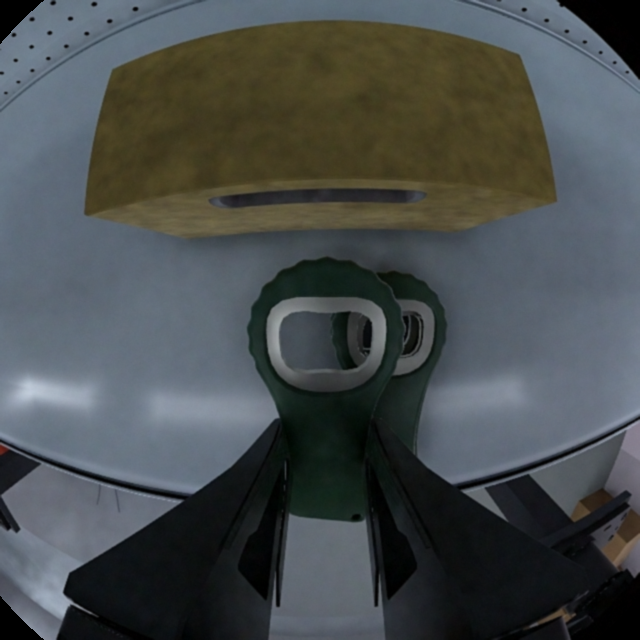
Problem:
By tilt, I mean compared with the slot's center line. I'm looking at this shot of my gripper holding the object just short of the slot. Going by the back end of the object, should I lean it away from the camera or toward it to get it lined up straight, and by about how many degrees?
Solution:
Toward the camera, 8.1°

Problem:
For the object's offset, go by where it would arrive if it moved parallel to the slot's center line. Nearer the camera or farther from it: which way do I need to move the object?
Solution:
Nearer the camera.

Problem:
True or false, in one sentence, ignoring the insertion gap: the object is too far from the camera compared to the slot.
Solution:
True, it is too far from the camera.

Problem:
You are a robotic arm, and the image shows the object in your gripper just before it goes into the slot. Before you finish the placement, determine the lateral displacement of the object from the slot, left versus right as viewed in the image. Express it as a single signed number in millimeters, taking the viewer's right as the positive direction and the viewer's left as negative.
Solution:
+2 mm
